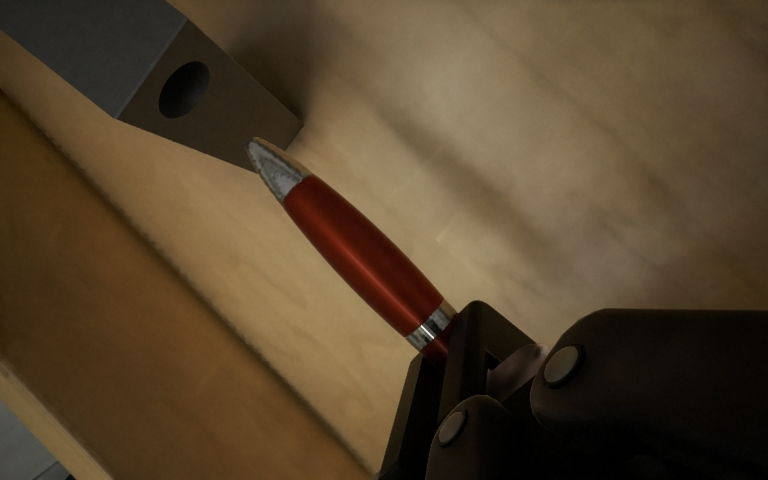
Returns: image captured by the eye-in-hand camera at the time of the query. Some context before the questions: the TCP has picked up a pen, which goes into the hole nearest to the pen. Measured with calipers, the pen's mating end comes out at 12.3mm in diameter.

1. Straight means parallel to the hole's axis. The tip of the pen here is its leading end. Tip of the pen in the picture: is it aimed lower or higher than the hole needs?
higher

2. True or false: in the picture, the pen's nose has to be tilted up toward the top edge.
False

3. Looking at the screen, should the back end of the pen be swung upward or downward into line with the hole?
upward

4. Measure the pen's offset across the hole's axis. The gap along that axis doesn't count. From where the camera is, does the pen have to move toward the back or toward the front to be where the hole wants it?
back

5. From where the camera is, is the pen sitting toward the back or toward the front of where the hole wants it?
front
